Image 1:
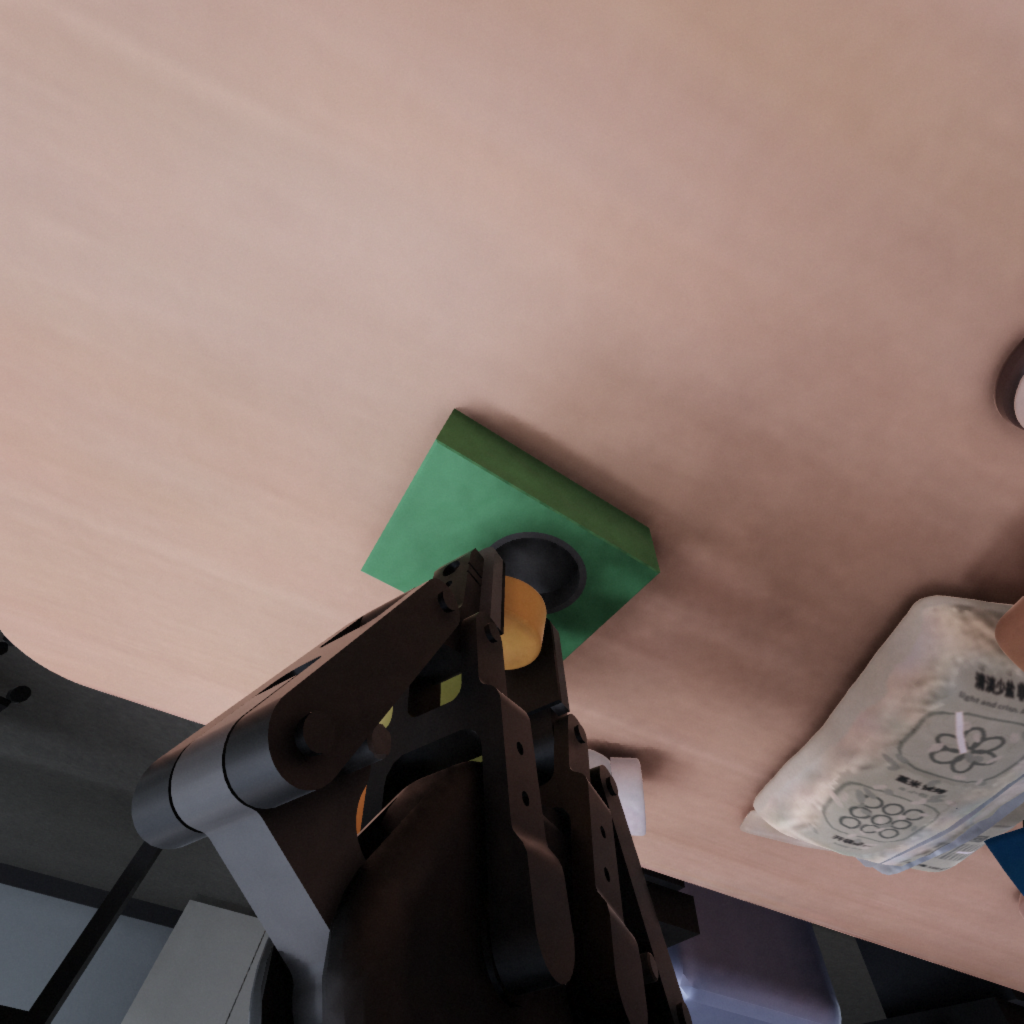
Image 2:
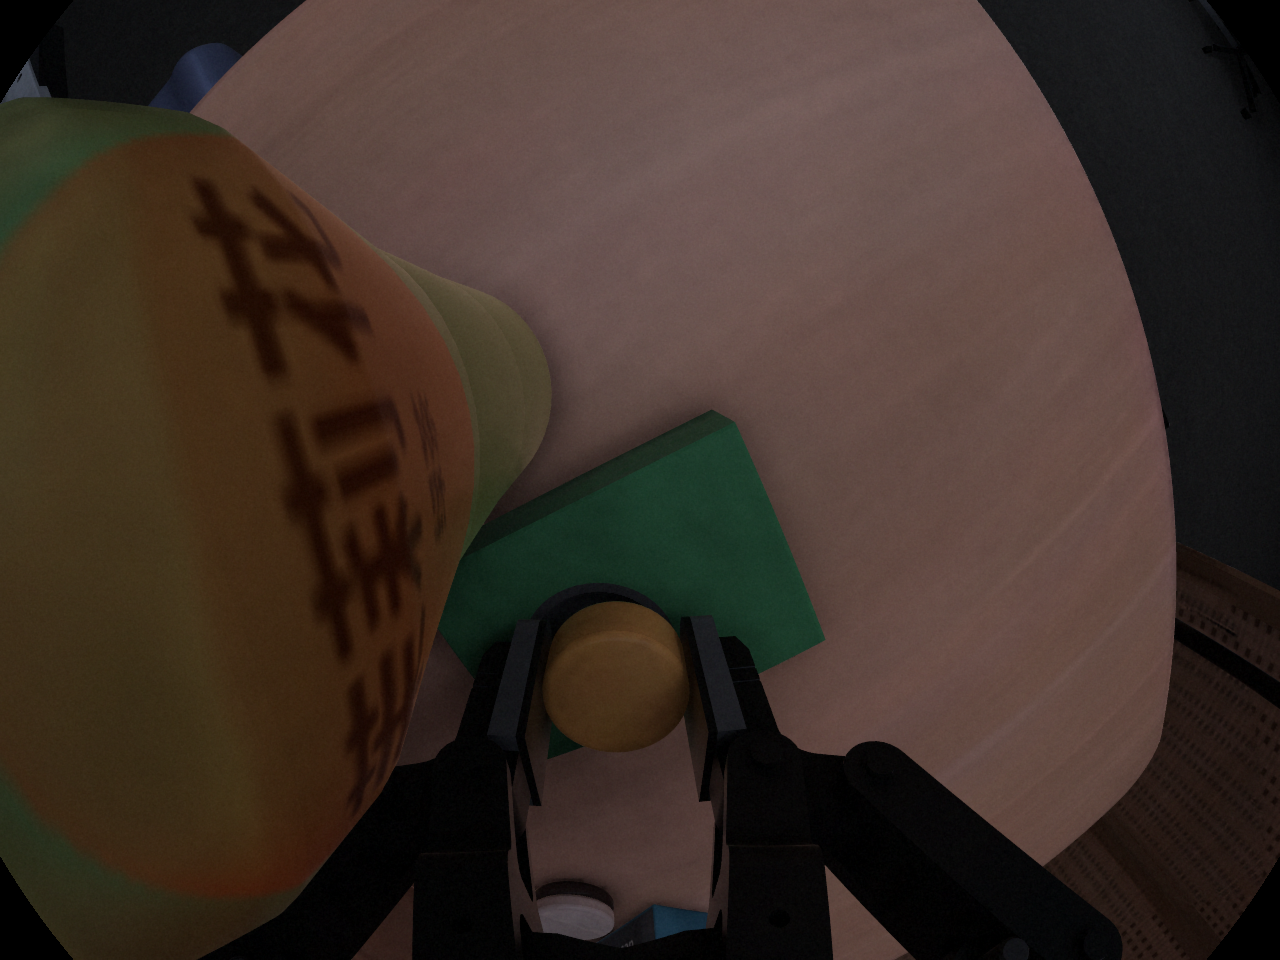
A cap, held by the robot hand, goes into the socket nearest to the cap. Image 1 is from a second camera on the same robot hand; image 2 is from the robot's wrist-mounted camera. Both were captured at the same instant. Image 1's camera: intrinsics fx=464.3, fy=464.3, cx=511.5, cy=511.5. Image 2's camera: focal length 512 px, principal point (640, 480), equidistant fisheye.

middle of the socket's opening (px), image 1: (532, 576)
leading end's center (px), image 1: (503, 605)
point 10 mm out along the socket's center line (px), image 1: (530, 593)
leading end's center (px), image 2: (616, 660)
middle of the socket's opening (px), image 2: (600, 651)
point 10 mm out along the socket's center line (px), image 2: (599, 672)
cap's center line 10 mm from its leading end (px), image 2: (616, 682)
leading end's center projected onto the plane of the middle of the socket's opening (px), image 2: (615, 625)
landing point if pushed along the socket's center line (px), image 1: (508, 575)
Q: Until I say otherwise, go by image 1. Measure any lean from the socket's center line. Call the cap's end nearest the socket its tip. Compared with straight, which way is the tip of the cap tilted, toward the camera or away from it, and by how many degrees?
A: Toward the camera, 3°
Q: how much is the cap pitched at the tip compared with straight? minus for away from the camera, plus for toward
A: +3°
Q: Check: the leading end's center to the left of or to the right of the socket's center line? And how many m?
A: left, 0.0090 m
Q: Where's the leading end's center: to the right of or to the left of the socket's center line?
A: left
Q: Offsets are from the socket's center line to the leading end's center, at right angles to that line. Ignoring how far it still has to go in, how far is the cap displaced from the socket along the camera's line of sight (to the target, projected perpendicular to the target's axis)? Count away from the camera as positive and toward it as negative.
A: +1.4 mm
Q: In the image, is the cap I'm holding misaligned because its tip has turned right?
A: Yes
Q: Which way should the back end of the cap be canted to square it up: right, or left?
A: It should be canted right.
